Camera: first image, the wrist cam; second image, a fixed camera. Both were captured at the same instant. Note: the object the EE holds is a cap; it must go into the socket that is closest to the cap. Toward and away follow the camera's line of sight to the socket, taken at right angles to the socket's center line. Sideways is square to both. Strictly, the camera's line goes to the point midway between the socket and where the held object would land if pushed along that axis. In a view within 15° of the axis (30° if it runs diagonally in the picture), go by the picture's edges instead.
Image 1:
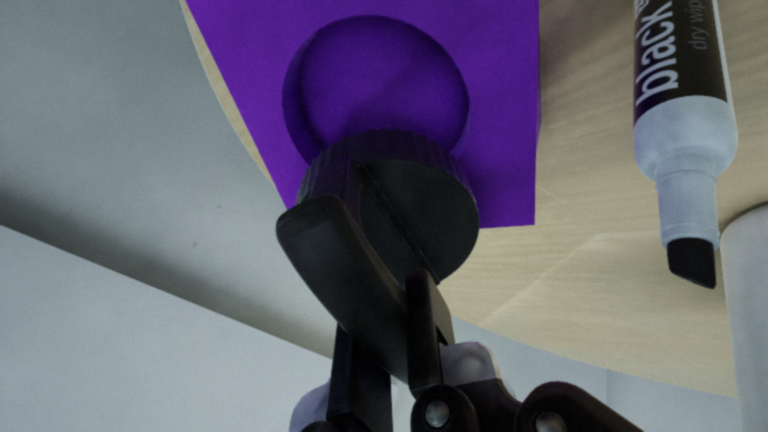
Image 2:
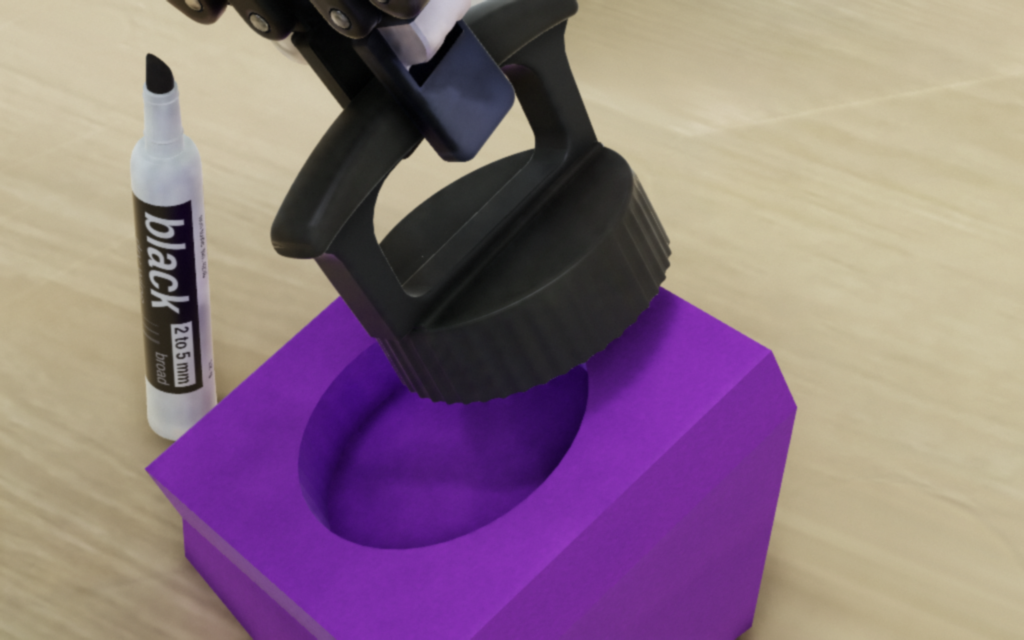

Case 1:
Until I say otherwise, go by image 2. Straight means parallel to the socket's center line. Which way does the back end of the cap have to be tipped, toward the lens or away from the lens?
Toward the lens

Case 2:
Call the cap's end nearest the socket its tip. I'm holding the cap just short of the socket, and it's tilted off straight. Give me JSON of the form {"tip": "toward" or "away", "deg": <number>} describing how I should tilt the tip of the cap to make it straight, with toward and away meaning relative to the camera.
{"tip": "away", "deg": 13}

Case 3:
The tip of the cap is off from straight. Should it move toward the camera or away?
away

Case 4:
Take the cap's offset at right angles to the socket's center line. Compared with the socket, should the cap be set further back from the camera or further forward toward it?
Further forward

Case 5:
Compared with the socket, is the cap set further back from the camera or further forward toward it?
Further back

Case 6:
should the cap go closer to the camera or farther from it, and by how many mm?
closer to the camera, 8.2 mm

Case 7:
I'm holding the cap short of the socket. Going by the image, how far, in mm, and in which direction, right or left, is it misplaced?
31.2 mm, right

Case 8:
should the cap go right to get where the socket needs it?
no

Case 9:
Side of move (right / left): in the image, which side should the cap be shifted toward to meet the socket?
Left
